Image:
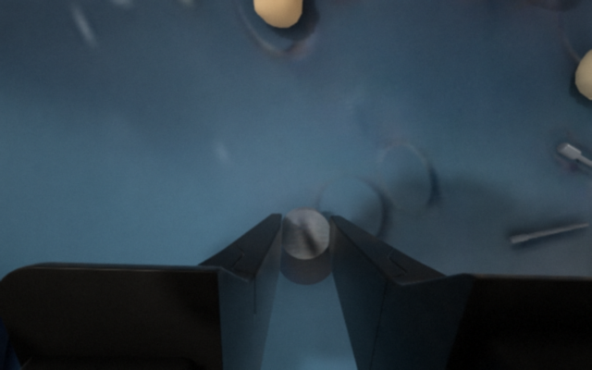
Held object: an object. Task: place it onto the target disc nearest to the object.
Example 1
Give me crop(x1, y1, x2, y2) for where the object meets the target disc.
crop(190, 90, 410, 310)
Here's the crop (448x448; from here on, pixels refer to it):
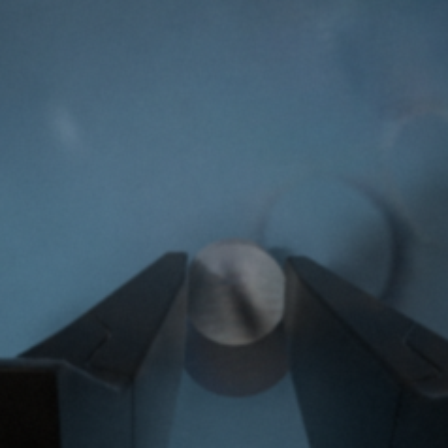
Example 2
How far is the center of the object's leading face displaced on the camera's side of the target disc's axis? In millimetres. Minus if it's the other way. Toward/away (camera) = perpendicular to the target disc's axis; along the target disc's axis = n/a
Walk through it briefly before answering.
Leading end at (233, 286), target disc at (238, 336)
Gap along the axis ≈ 19.1 mm
Pushed straight on, it lands at (229, 265)
Its miss has a component of 71.5 px closer to the camera
Scale that way ≈ 4.14 px/mm
Offset = 71.5 / 4.14 = 17.3 mm
Answer: 17.3
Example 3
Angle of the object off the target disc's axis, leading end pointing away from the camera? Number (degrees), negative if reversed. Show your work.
If it were straight, the object would be seen about 15° from end-on
It's seen about 17° from end-on
Its tail end leans 17 - 15 = 2° farther from the camera, so its leading end points closer to the camera
Answer: -2
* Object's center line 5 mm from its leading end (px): (235, 293)
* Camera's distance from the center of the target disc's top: 13.9 cm
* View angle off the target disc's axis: 20°
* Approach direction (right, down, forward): [-0.03, -0.09, 1.00]
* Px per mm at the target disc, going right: 4.2
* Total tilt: 2°
